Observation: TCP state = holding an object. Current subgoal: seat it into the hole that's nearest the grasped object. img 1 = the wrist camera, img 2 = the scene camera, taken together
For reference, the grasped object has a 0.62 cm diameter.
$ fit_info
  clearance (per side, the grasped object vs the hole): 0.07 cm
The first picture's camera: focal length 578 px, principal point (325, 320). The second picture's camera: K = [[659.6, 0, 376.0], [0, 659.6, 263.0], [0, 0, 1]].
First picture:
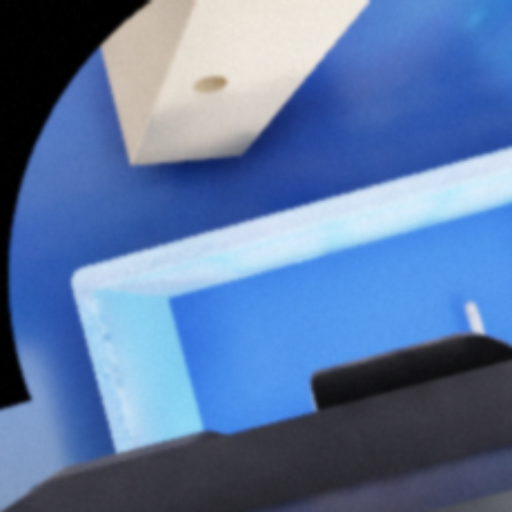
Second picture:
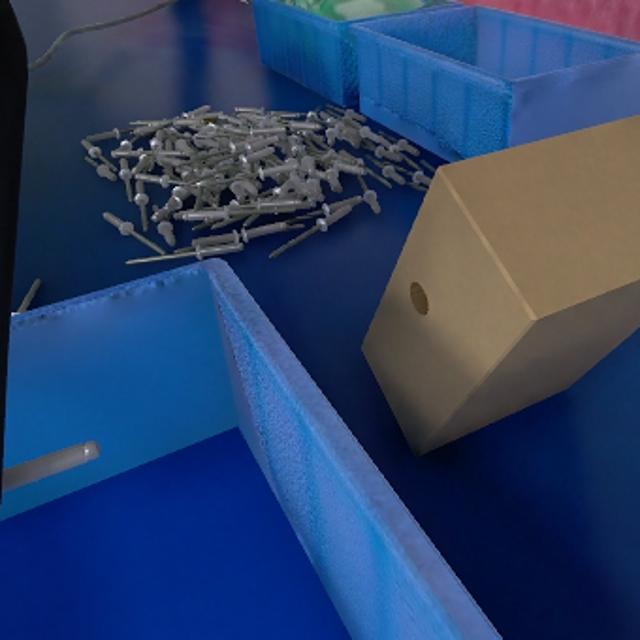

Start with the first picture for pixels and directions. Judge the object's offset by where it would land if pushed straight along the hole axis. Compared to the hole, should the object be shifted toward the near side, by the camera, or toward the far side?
Toward the near side, 2.3 mm.
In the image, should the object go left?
Yes
